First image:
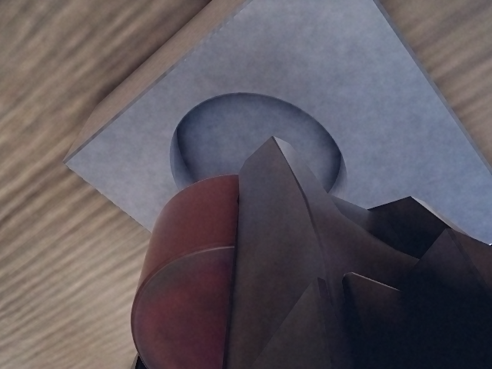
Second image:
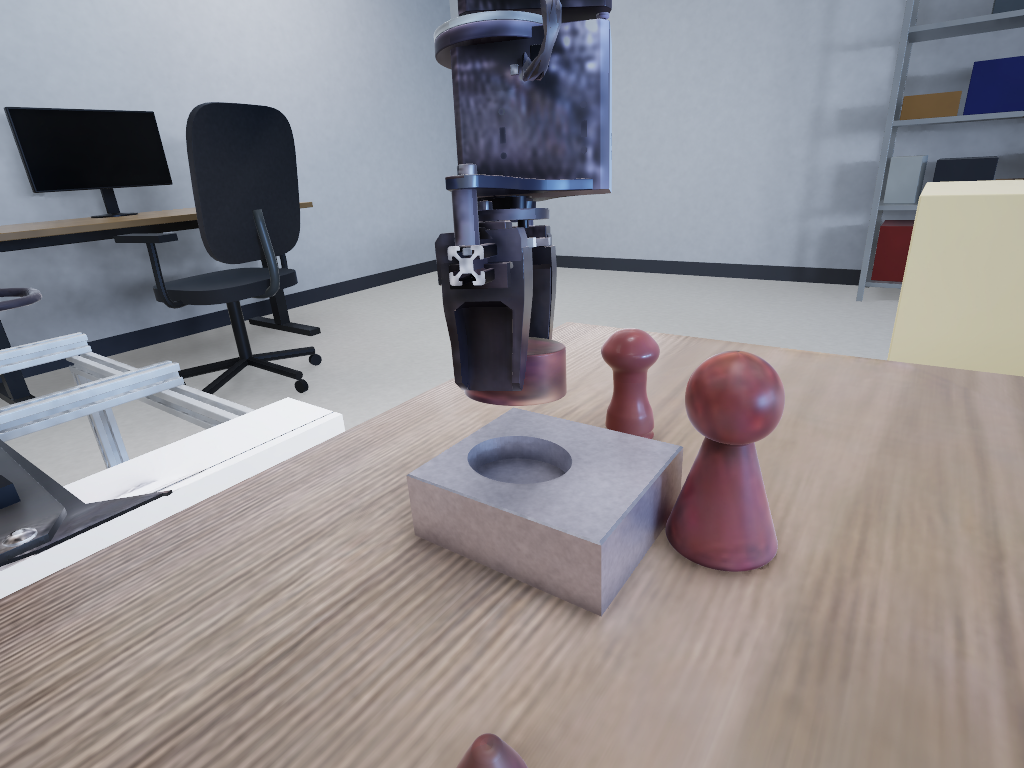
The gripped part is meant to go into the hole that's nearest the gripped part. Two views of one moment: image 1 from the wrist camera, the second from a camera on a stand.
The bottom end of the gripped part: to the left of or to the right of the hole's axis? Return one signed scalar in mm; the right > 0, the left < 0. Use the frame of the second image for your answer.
-0.1

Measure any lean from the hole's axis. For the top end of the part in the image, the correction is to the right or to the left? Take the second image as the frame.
left

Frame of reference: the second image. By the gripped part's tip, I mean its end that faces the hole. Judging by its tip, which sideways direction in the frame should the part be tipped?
Right

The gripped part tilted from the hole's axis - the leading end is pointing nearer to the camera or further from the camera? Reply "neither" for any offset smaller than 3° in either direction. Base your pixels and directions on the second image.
Nearer
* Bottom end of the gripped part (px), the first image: [258, 267]
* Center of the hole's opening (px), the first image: [259, 177]
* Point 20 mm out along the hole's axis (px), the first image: [259, 238]
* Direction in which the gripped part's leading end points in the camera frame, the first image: [-0.02, -0.51, 0.86]
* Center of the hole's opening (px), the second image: [518, 457]
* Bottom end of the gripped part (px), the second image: [514, 392]
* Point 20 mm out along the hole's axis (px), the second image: [516, 411]
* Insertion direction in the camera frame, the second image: [0.06, 0.93, 0.36]
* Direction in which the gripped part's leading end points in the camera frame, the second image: [0.03, 0.96, 0.27]
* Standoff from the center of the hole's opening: 27.7 mm
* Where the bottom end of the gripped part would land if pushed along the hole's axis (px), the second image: [518, 457]
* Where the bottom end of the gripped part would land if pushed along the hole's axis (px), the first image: [259, 176]
